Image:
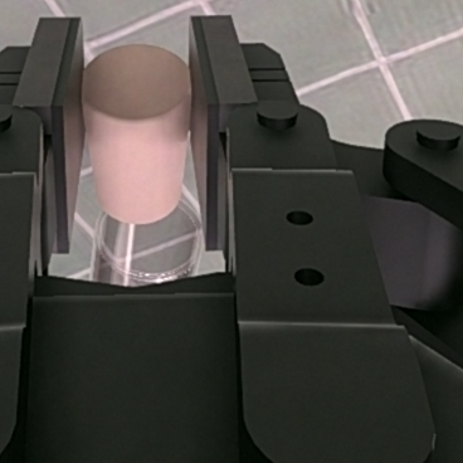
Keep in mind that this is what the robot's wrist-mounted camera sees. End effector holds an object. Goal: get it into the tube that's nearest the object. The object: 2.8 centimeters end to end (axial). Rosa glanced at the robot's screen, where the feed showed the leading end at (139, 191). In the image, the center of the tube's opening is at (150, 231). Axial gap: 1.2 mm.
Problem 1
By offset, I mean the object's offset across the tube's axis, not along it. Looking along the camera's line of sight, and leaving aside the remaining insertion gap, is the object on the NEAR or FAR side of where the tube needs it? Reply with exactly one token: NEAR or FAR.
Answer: FAR
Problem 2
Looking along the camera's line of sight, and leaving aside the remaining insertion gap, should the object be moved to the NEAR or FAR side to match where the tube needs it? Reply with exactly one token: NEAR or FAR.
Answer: NEAR
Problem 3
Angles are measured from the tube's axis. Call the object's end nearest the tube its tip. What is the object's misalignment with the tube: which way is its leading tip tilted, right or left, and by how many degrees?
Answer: Right, 7 degrees
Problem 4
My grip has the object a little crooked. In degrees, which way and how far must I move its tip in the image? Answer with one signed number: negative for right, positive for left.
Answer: 7°
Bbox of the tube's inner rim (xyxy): [101, 193, 198, 271]
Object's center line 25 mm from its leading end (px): (136, 92)
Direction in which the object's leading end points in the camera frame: [-0.01, 0.78, 0.62]
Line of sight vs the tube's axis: 39 deg
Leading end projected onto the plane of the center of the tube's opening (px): (138, 196)
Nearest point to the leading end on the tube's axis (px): (150, 226)
